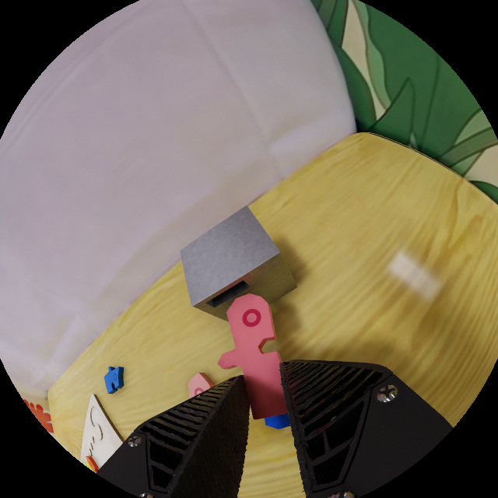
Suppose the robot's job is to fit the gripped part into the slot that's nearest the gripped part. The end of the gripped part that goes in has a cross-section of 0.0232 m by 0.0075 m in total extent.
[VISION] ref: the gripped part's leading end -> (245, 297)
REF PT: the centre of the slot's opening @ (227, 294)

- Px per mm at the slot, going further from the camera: 0.9
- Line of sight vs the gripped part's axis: 62°
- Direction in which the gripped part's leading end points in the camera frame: [-0.22, -0.71, 0.67]
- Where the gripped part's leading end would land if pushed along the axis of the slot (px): (242, 291)
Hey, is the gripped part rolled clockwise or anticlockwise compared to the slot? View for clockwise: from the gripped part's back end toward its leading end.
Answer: Clockwise
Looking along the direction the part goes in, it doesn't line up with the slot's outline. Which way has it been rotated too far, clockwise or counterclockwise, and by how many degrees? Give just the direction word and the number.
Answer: clockwise 8
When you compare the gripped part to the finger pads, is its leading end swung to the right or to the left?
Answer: Right
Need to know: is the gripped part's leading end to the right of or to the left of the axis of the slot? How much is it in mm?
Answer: Right, 8.4 mm
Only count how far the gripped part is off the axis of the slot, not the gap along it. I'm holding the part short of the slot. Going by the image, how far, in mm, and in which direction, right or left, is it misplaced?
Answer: 8.4 mm, right
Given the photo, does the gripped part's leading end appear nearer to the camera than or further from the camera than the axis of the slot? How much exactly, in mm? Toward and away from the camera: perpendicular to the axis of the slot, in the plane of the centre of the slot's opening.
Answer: Further, 3.1 mm
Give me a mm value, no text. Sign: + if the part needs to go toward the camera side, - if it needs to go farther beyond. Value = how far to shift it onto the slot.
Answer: 3.1
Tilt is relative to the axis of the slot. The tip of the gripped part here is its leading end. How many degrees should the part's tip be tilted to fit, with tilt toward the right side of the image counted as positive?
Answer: -10°
